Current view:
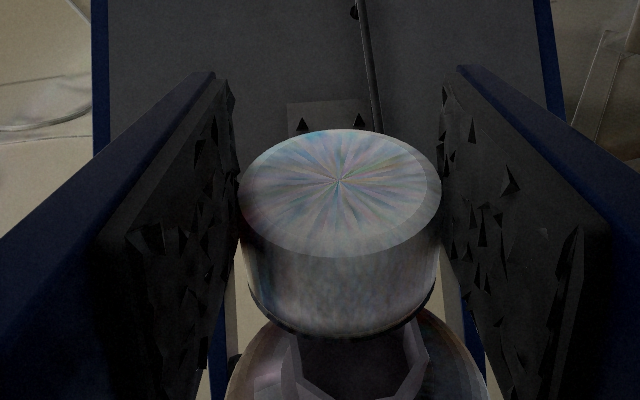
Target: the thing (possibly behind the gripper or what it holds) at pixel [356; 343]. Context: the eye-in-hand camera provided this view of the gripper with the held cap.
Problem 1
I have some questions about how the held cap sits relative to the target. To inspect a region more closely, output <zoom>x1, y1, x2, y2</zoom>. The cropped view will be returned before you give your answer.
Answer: <zoom>150, 20, 530, 400</zoom>
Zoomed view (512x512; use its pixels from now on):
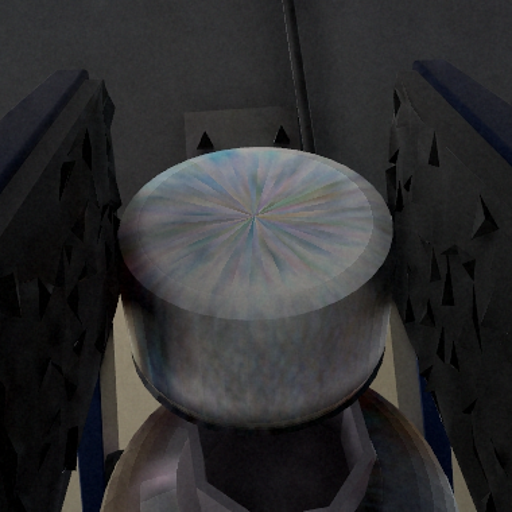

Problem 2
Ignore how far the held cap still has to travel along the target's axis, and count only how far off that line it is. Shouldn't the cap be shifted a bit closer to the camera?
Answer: Yes

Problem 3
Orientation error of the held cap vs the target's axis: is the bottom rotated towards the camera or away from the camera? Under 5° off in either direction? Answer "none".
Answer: Towards

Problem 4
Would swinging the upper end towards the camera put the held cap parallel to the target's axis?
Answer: Yes

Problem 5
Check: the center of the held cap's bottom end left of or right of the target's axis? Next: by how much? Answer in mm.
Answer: 2.7 mm left

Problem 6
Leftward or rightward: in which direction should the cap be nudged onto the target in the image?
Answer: Rightward

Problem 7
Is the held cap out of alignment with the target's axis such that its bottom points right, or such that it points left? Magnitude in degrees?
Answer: 0.8° right

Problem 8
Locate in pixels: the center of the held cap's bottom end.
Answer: (257, 330)

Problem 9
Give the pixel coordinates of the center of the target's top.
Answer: (277, 435)

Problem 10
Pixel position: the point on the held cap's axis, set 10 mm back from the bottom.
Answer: (254, 272)

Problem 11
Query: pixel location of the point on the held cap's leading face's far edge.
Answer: (258, 248)

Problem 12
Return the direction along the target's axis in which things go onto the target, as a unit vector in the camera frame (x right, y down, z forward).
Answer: [0.04, 0.62, 0.78]

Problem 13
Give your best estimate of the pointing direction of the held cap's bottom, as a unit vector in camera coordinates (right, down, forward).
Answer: [0.05, 0.76, 0.64]

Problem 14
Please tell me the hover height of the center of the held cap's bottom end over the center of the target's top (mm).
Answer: 18.1

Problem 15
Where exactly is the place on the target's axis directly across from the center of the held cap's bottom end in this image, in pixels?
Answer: (278, 371)

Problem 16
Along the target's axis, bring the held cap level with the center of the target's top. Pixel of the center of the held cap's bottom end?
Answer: (258, 397)
